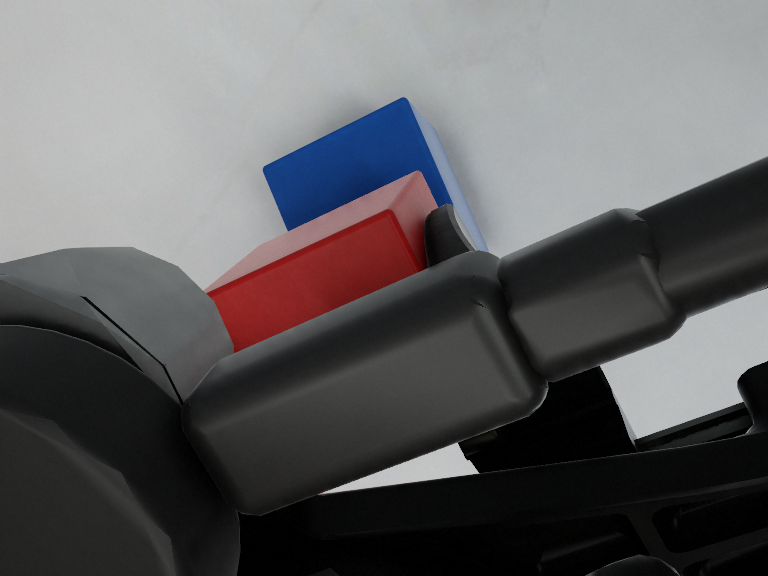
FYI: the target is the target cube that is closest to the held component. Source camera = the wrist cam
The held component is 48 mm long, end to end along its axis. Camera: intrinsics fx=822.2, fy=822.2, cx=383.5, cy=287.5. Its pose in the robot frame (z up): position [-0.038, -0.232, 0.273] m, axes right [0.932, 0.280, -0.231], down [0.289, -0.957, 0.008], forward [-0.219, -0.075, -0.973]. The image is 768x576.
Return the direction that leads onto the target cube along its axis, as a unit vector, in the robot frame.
[0.00, 0.00, -1.00]
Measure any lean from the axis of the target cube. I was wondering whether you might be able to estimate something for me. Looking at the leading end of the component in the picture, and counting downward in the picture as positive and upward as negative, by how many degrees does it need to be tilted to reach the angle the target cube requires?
+16.7°
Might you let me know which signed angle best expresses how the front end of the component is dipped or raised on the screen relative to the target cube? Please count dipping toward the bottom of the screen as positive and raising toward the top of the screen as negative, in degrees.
-16.7°
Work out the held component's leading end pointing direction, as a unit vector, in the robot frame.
[-0.14, 0.26, -0.96]
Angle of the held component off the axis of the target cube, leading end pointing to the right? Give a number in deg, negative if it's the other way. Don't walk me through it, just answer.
-3.5
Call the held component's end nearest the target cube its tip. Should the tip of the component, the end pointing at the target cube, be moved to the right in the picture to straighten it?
Yes
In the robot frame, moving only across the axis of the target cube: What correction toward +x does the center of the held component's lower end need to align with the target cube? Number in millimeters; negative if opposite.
-16.7
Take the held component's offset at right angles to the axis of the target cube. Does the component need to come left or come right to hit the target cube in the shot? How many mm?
Left, 10.3 mm
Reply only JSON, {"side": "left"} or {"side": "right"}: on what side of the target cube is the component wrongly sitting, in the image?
{"side": "right"}
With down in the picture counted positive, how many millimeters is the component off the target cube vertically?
23.5 mm
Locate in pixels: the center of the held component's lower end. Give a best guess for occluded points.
(376, 287)
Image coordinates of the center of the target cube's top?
(362, 206)
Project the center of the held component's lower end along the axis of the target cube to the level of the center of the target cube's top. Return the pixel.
(396, 286)
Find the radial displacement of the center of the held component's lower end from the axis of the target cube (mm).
25.7 mm
